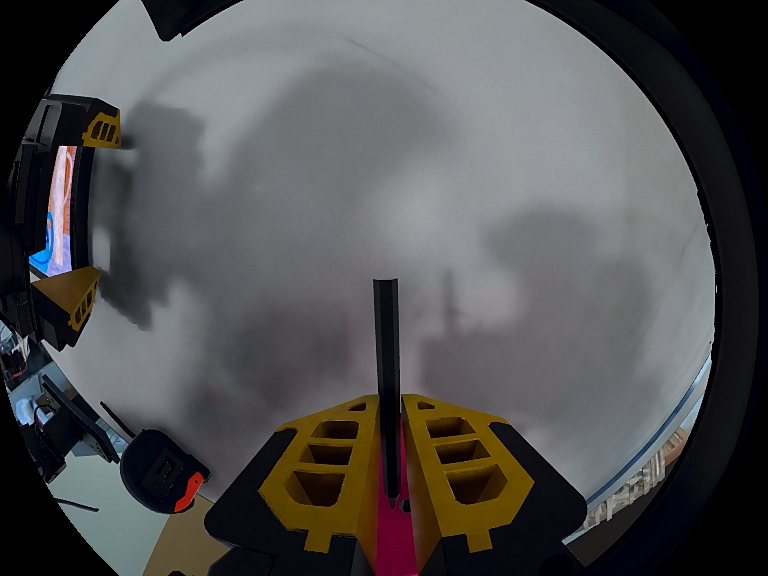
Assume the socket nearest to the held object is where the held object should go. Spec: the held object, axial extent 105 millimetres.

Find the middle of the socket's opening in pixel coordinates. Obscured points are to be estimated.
[408, 505]
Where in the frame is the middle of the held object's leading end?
[392, 508]
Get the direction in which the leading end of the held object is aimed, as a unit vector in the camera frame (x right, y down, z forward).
[0.04, 0.99, 0.14]
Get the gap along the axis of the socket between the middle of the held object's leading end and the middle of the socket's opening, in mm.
4.8
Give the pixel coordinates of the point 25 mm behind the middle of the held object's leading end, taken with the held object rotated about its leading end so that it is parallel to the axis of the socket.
[392, 482]
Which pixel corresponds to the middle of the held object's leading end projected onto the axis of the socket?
[409, 501]
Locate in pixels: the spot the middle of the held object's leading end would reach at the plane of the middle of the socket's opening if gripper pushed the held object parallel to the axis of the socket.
[392, 512]
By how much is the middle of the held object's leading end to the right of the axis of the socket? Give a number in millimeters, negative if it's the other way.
-7.5
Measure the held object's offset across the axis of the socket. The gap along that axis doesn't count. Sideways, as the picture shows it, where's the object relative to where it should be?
Too far left
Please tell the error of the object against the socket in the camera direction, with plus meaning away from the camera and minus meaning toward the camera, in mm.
-4.0 mm
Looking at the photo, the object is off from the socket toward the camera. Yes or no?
Yes
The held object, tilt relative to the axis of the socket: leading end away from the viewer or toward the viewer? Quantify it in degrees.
9° toward
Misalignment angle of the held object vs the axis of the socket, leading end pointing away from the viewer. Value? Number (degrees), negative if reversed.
-9
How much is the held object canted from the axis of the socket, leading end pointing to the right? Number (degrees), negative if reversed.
1
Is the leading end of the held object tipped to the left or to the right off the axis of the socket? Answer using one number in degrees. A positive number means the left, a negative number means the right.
-1
